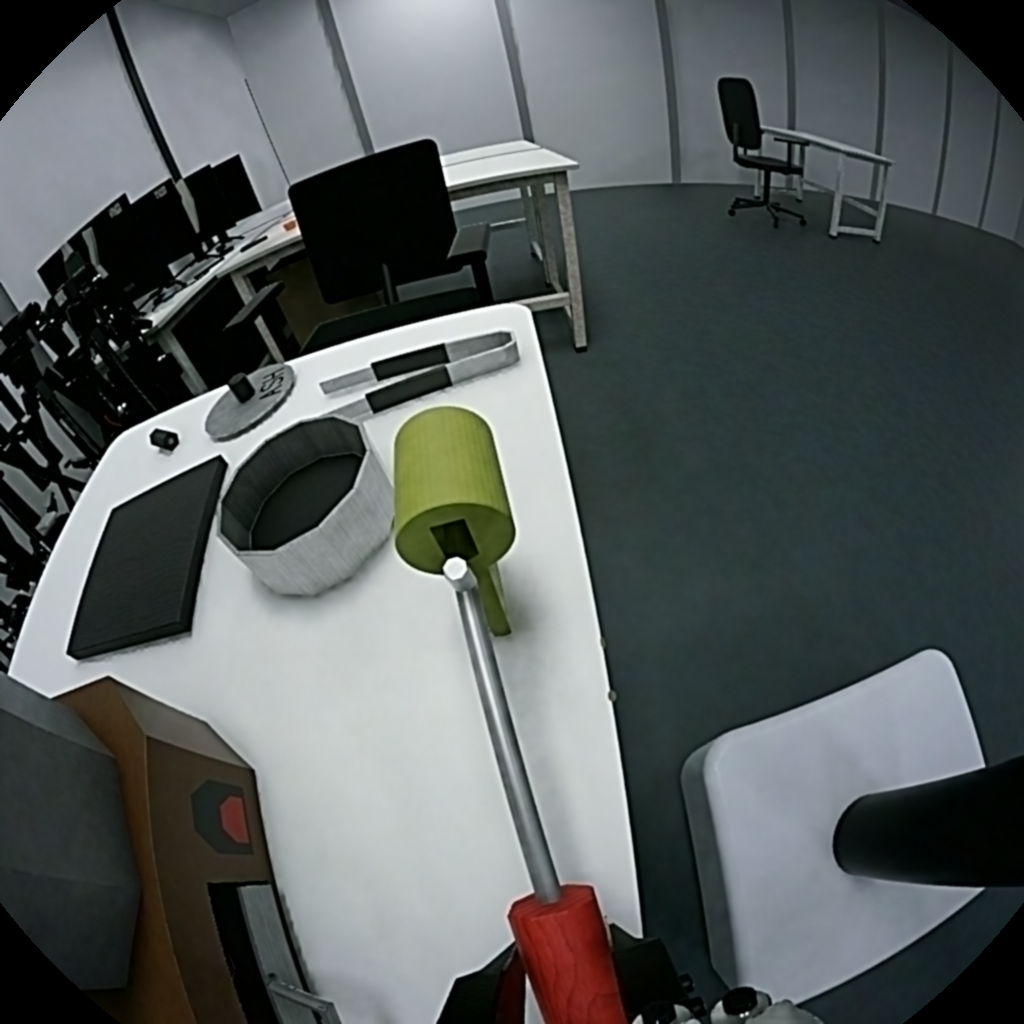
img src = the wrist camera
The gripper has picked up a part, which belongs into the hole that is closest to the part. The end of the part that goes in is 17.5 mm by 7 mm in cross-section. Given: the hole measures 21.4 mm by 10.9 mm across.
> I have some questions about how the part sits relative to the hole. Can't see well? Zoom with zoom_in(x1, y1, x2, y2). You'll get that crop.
zoom_in(330, 530, 620, 820)
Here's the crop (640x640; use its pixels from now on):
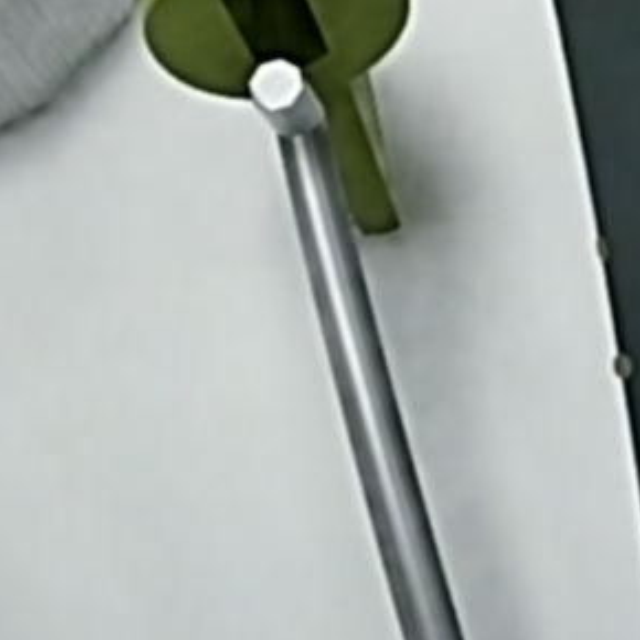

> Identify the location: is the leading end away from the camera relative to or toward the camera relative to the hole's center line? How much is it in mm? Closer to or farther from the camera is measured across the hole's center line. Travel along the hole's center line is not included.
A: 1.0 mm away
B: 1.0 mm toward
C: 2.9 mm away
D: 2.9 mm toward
C

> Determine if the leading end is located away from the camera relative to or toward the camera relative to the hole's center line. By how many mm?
away, 2.9 mm

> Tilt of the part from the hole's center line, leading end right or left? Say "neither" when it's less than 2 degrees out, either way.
left

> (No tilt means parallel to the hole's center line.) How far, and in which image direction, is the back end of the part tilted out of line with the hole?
4° to the right

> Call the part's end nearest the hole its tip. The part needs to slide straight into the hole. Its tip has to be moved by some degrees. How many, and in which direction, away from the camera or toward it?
9 degrees, away from the camera.

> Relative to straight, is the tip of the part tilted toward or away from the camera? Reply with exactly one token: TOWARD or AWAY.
TOWARD

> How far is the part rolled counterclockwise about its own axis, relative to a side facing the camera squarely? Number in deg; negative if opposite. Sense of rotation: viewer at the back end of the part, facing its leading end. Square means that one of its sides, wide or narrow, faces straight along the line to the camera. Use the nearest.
8
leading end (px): (285, 85)
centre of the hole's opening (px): (278, 28)
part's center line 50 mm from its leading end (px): (372, 440)
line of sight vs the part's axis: 66 degrees
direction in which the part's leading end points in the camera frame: [-0.25, -0.83, 0.50]
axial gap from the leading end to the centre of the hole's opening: 7.8 mm
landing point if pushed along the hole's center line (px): (279, 40)
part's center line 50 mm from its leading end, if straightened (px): (341, 438)
